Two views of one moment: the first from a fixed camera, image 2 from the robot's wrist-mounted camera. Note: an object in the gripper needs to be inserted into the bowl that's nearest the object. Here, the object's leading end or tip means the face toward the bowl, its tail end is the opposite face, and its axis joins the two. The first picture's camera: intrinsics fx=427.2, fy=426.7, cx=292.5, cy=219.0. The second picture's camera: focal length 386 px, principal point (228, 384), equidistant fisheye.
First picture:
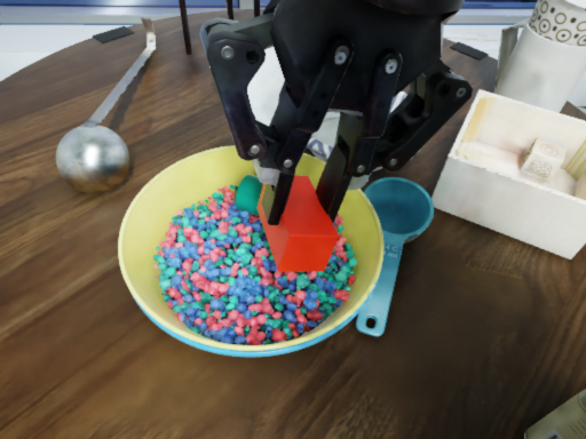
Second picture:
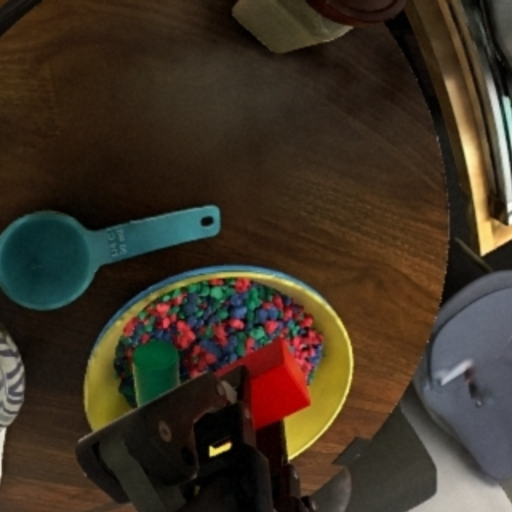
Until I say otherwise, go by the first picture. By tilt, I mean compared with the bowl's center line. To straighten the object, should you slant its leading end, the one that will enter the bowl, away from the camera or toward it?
away
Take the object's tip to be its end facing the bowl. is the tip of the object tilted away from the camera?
no
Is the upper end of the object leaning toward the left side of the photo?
No
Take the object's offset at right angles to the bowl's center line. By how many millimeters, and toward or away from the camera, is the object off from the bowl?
19.2 mm toward the camera.
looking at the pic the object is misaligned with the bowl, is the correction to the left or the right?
to the left
